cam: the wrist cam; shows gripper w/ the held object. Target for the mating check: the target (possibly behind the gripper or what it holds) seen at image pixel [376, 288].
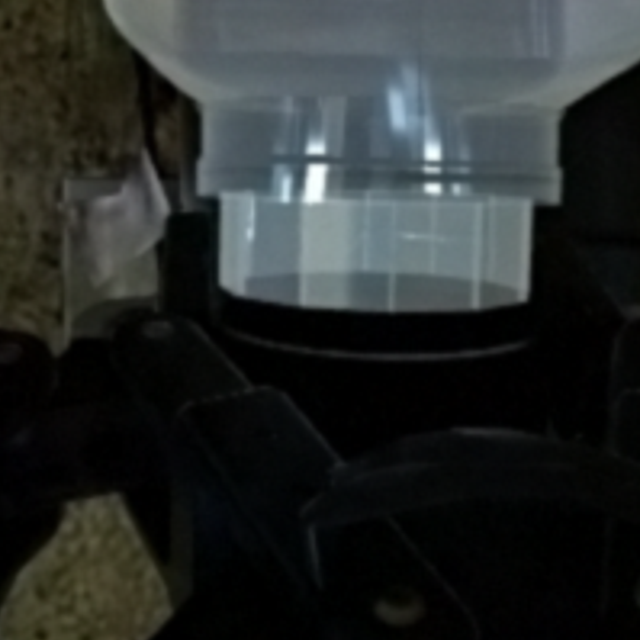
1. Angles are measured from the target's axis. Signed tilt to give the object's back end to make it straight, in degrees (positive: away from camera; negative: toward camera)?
-3°
